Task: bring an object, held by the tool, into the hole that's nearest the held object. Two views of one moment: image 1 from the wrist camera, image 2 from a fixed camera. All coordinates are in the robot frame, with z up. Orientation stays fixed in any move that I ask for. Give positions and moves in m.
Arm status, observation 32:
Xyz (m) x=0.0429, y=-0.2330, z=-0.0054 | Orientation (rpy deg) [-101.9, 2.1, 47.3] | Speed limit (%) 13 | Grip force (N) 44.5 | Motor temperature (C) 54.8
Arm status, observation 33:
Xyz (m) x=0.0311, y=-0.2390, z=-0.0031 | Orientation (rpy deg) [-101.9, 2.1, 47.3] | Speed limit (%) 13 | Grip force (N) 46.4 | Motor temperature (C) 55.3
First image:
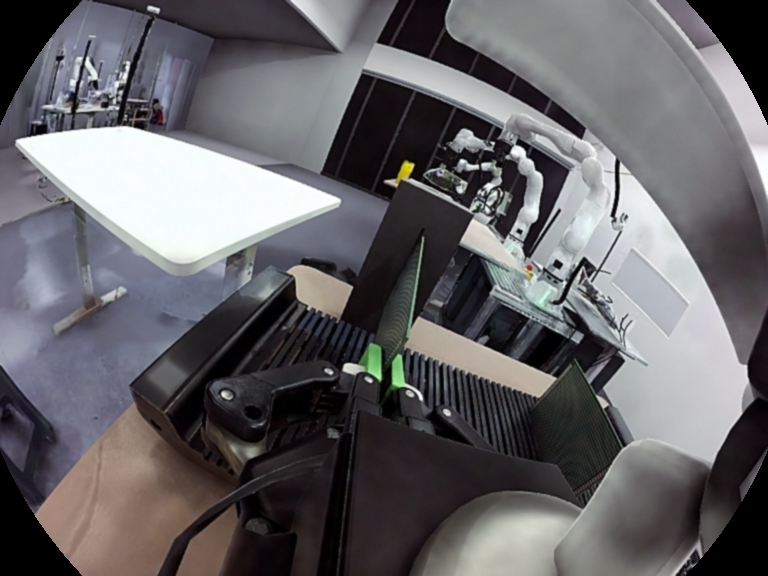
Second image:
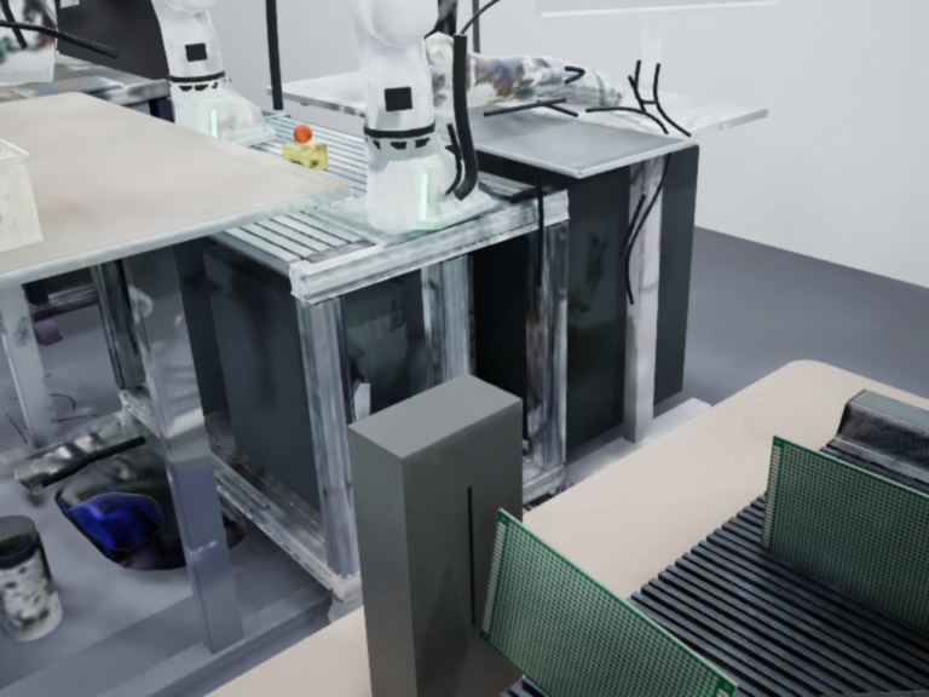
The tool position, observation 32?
x=0.0429, y=-0.2330, z=-0.0054

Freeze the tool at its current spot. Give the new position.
x=0.0311, y=-0.2390, z=-0.0031
